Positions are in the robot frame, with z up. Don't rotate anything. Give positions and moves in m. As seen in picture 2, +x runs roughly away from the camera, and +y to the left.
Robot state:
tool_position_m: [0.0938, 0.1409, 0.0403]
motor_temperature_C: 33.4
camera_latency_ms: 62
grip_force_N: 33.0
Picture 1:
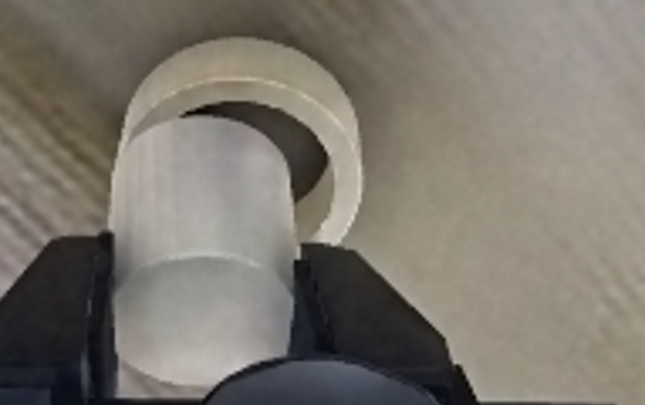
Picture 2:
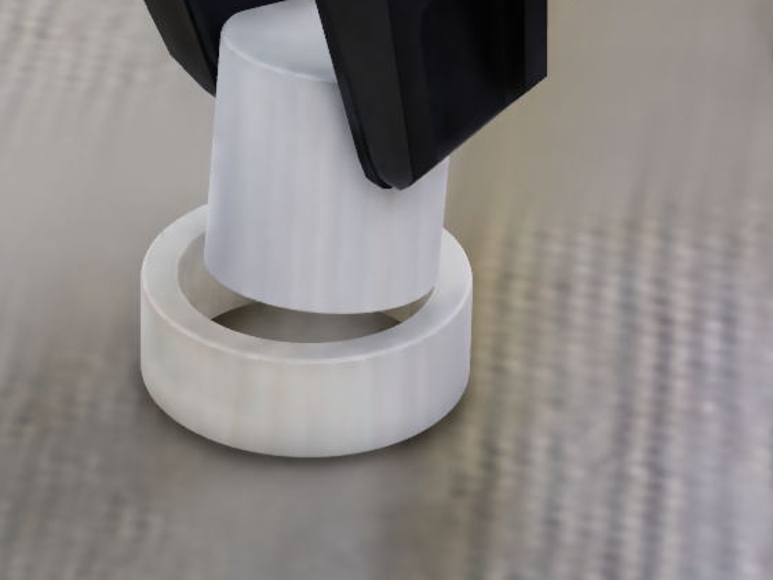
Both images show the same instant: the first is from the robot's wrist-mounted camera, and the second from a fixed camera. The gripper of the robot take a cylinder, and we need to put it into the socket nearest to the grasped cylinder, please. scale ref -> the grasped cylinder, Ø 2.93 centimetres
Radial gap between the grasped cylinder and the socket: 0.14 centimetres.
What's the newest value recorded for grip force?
33.0 N

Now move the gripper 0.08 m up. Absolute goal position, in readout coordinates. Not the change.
[0.0938, 0.1409, 0.1203]

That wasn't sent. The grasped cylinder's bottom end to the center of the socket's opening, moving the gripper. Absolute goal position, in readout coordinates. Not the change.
[0.1005, 0.1419, 0.0358]
